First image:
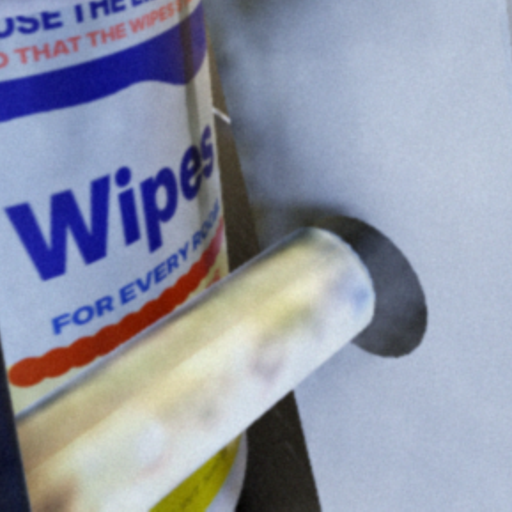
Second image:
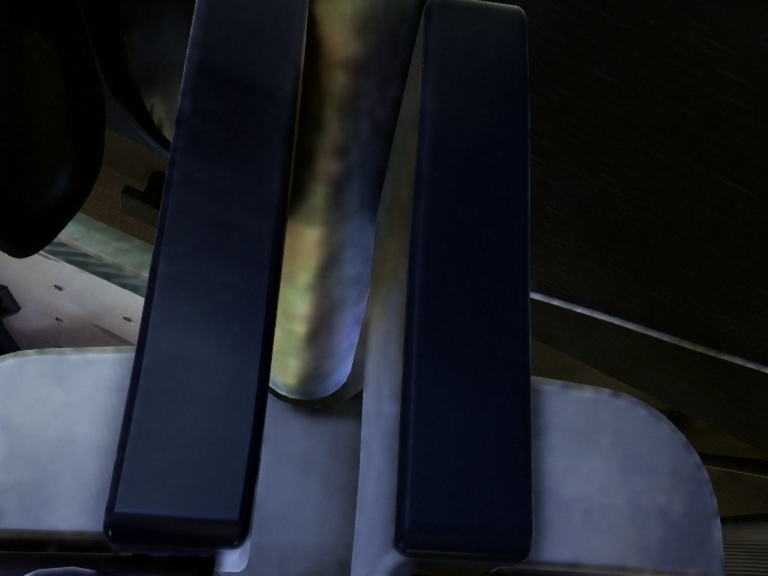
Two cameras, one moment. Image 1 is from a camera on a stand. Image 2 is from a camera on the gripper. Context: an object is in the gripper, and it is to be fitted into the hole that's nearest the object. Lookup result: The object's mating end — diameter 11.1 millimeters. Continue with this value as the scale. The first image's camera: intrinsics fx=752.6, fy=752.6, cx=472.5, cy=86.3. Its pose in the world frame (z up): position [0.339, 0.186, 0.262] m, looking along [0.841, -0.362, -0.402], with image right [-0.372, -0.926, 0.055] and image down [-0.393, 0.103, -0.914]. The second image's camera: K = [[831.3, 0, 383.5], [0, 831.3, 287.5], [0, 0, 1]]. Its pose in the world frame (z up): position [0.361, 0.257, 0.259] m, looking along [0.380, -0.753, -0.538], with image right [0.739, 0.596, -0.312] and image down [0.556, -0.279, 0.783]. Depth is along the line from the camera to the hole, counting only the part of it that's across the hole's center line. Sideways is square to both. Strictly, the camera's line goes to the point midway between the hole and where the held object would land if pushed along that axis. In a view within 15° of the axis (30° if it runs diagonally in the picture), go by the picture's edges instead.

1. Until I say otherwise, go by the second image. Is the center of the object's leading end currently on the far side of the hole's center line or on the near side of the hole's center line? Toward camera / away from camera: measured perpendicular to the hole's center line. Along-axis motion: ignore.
near side
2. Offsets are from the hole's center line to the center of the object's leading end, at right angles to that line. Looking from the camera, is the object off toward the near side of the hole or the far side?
Near side
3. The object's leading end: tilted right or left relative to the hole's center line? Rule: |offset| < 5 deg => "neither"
left
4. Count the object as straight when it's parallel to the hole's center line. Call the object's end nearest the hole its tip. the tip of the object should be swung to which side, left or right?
right
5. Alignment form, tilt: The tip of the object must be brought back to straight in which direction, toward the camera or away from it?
The tip must be brought back 2.4° away from the camera.
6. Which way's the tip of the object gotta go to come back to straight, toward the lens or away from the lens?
Away
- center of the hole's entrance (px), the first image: (362, 287)
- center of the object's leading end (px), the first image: (338, 272)
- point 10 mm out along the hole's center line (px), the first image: (290, 346)
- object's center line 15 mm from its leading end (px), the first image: (203, 373)
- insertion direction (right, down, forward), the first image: [0.52, -0.32, 0.79]
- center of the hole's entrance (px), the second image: (314, 349)
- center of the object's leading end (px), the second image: (304, 363)
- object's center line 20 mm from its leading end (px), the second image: (320, 258)
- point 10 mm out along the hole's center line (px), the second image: (311, 306)
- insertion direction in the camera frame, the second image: [-0.04, 0.56, 0.83]
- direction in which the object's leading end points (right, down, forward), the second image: [-0.16, 0.59, 0.79]
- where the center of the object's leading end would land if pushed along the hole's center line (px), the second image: (305, 375)
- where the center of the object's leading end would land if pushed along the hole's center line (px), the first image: (360, 255)
